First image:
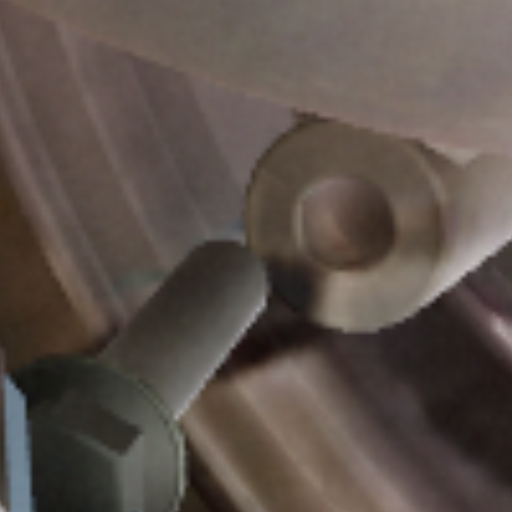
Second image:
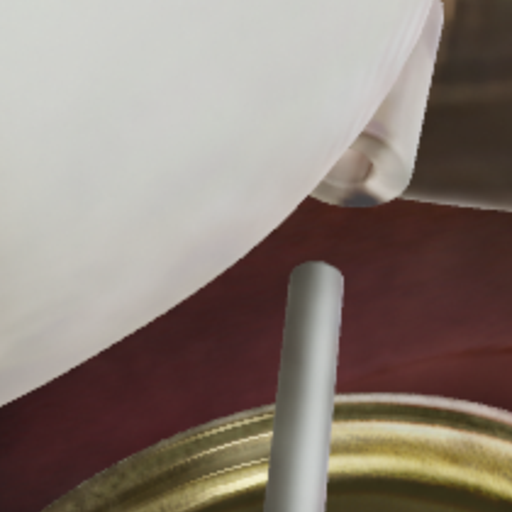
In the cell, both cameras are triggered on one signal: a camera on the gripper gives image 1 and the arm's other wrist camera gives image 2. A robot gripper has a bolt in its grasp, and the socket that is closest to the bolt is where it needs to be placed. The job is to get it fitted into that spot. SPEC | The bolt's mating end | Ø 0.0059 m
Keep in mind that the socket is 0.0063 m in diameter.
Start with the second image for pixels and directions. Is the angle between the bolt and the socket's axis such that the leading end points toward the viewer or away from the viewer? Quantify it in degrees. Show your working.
Leading end at (317, 275)
20 mm back along its center line: (301, 430)
If it were straight, that would be at (282, 434)
The difference has a component of 6.8 px toward the viewer
At about 4.89 px/mm, that's 6.8 / 4.89 = 1.4 mm
Its back end leans asin(1.4 / 20) = 4° that way, so its leading end points away from the viewer
So: 4° away

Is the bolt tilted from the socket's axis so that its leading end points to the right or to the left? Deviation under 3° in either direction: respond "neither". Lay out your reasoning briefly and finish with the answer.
Leading end at (317, 275)
20 mm back along its center line: (301, 430)
If it were straight, that would be at (282, 434)
The difference has a component of 18.3 px to the right
At about 9.85 px/mm, that's 18.3 / 9.85 = 1.9 mm
Its back end leans asin(1.9 / 20) = 5° that way, so its leading end points to the left
So: Left

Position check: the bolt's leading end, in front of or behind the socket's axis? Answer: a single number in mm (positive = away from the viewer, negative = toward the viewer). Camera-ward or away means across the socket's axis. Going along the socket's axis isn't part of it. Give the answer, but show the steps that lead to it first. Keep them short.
The second image: leading end at (317, 275), socket at (343, 168)
The first image: leading end at (226, 279), socket at (345, 226)
Let g be the gap along the axis, d the offset away from the second image's camera, and s the offset to the right in the second image
s ≈ -0.4 mm
In the second image it looks 12.1 mm out along the axis: 0.79 g + 0.62 d = 12.1
In the first image it looks 8.3 mm out along the axis: 0.37 g + 0.9 d + 0.24 s = 8.3
Solving: g = 11.8 mm, d = 4.5 mm
So: 4.5
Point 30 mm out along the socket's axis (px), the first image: (193, 331)
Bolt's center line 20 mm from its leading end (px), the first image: (146, 376)
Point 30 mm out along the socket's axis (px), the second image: (294, 397)
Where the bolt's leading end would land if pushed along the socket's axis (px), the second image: (335, 191)
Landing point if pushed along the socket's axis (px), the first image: (284, 240)

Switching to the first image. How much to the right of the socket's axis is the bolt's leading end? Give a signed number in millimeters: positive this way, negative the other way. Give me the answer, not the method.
-4.4

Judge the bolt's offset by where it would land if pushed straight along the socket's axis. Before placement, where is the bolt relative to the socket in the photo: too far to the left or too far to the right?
It's too far to the left.
